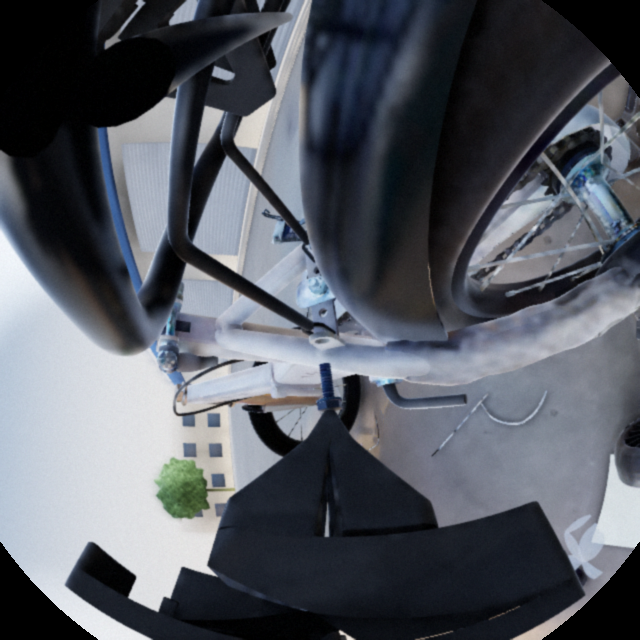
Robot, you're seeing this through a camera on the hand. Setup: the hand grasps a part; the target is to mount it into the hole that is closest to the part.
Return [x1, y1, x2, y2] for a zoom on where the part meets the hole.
[270, 310, 390, 430]
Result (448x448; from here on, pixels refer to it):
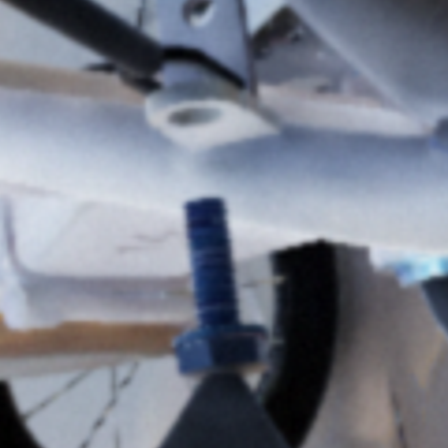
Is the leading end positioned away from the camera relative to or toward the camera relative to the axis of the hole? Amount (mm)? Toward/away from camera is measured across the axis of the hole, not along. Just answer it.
Away, 3.2 mm
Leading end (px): [204, 205]
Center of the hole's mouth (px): [195, 116]
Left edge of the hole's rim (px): [167, 119]
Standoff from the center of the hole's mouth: 11.0 mm
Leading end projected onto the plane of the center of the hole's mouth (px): [195, 124]
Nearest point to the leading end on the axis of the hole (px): [204, 199]
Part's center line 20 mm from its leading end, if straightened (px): [220, 360]
